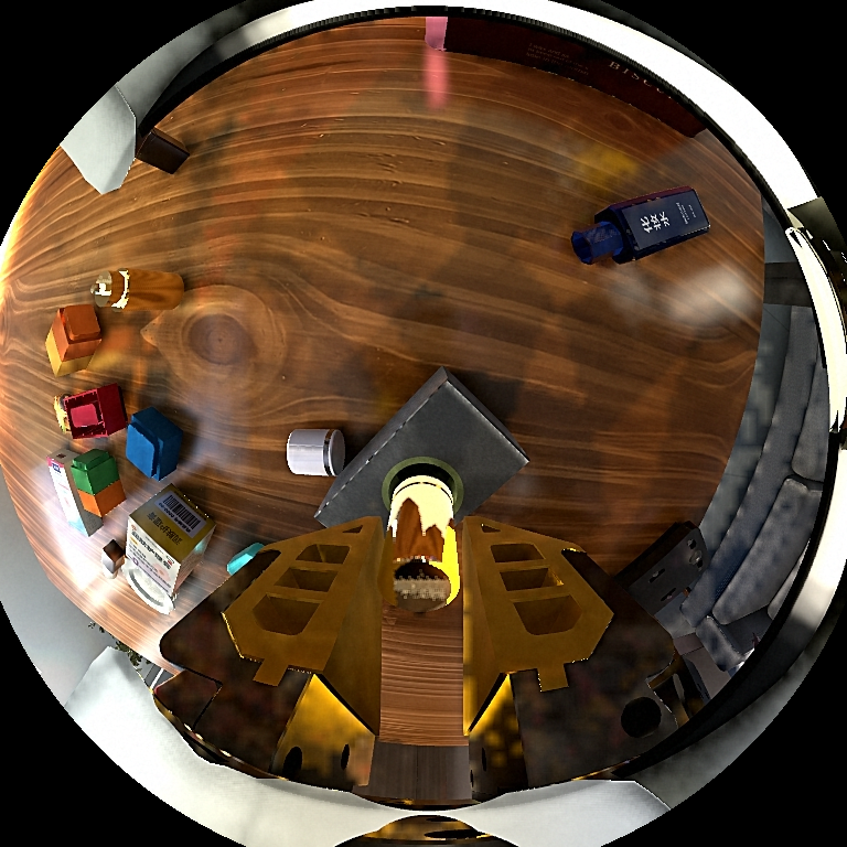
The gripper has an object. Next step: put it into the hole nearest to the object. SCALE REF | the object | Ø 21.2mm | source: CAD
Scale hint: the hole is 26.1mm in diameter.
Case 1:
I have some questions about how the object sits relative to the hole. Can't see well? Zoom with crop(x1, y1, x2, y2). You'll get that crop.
crop(360, 400, 580, 620)
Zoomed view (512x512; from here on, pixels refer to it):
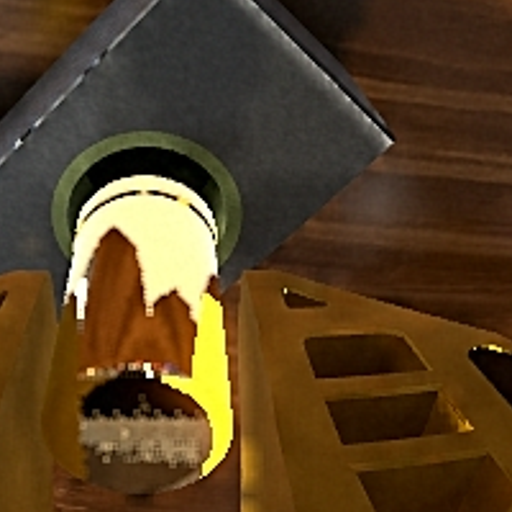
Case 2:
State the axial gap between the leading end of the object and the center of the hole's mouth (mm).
9.0 mm
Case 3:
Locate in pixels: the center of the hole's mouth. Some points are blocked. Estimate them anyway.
(146, 219)
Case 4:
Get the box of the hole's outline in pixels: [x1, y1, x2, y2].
[67, 146, 226, 284]
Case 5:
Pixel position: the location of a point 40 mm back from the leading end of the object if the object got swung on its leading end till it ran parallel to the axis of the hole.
(140, 429)
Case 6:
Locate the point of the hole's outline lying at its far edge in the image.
(144, 284)
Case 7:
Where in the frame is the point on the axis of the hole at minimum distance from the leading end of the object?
(145, 248)
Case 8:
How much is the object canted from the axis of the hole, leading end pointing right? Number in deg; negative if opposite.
0
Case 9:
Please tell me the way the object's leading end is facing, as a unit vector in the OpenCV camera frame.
[0.02, -0.31, 0.95]
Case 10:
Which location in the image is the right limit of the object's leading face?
(216, 239)
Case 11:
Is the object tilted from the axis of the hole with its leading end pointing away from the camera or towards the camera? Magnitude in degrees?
Towards, 1 degree
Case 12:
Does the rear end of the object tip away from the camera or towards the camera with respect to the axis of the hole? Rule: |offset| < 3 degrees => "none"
none
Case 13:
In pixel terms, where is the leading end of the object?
(146, 237)
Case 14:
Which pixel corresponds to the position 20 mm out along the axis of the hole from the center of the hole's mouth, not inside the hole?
(144, 289)
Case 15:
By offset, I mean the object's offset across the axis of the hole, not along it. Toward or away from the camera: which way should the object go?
Away from the camera
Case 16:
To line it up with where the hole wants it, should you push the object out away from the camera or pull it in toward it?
Push out
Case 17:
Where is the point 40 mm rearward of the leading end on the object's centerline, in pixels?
(137, 432)
